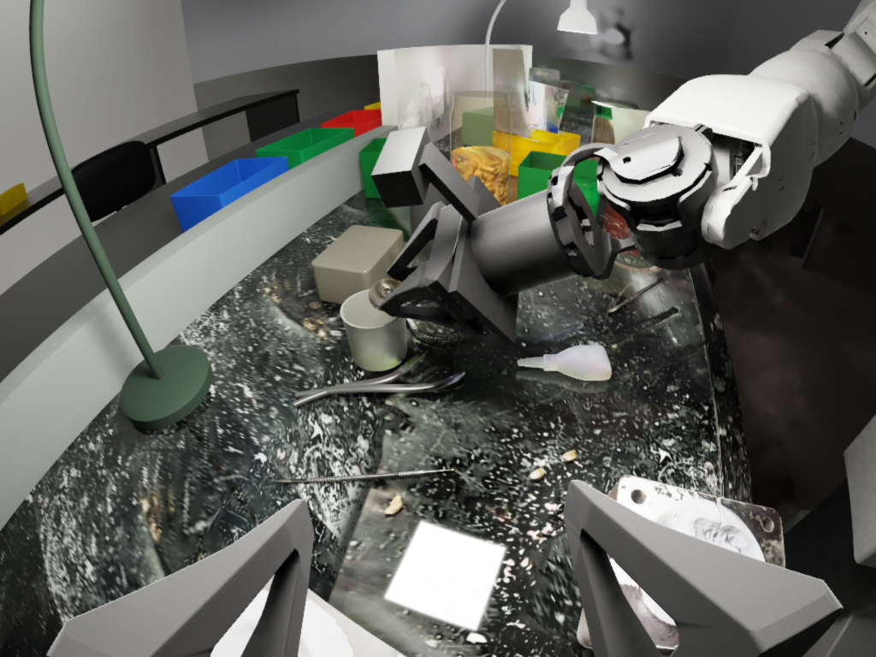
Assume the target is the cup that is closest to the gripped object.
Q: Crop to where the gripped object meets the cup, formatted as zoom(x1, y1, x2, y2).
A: zoom(290, 230, 480, 420)
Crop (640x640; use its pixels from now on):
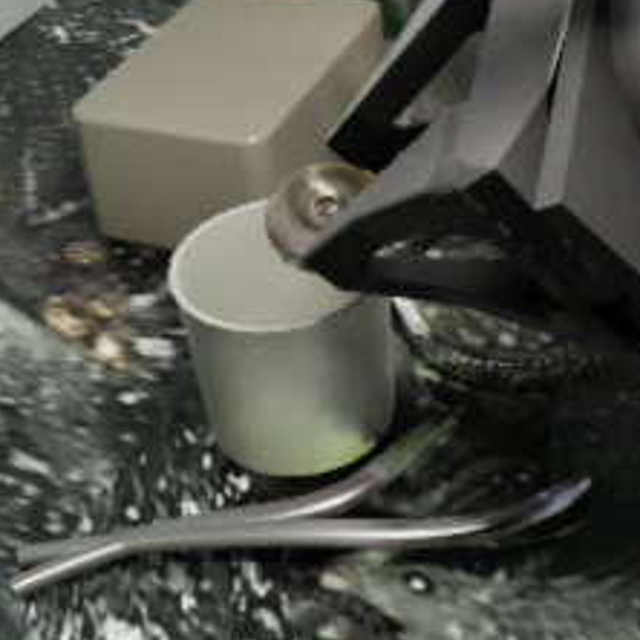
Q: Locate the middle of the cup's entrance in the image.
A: [279, 260]
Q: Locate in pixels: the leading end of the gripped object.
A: [329, 222]
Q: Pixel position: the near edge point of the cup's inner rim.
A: [286, 325]
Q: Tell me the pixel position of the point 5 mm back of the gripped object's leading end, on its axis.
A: [326, 210]
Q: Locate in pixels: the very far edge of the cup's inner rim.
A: [273, 202]
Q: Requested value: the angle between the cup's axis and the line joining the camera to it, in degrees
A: 54.2°
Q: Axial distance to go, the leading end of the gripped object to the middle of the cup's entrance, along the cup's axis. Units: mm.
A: 24.8 mm
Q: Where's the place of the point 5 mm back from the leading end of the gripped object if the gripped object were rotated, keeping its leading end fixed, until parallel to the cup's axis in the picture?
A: [327, 205]
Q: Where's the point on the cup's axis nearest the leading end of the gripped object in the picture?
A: [268, 182]
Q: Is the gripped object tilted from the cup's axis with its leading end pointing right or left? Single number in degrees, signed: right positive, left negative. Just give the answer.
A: 4.3
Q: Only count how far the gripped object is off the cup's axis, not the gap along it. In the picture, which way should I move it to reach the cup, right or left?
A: left
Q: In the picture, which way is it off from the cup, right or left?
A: right
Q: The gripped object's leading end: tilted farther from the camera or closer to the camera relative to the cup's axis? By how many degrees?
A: farther, 19.8°
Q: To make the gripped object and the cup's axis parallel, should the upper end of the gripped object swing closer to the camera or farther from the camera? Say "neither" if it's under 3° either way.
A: farther
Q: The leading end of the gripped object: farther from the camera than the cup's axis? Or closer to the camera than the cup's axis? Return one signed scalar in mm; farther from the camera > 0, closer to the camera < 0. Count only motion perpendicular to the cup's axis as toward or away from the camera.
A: -21.3
